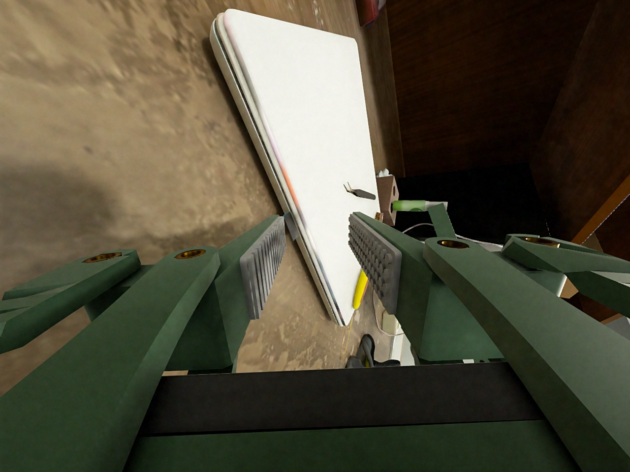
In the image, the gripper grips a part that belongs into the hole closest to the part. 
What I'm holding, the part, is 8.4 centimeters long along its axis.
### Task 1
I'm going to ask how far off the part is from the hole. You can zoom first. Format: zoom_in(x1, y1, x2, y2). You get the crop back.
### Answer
zoom_in(360, 140, 460, 240)
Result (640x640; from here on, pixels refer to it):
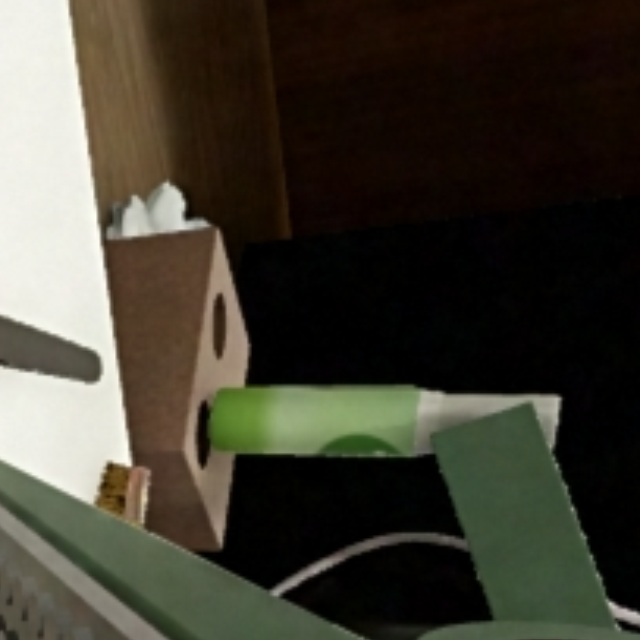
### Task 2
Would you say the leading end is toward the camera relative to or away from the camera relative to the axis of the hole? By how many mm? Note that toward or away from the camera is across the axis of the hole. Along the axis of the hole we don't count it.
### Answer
Hard to tell from this view: probably between 6.0 mm toward and 13.0 mm away. A closer look or another angle would help.
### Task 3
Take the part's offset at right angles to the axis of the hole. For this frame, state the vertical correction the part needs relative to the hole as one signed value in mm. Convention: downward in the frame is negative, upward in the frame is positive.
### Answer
-4.3 mm
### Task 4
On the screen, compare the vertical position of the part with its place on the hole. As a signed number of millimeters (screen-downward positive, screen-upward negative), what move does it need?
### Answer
+4.3 mm
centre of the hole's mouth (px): (203, 434)
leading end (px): (215, 419)
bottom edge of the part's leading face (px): (212, 452)
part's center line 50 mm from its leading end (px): (407, 423)
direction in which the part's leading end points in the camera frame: [-0.82, -0.11, 0.55]
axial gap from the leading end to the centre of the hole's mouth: 3.4 mm
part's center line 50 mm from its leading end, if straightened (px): (408, 411)
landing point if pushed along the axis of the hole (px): (203, 420)
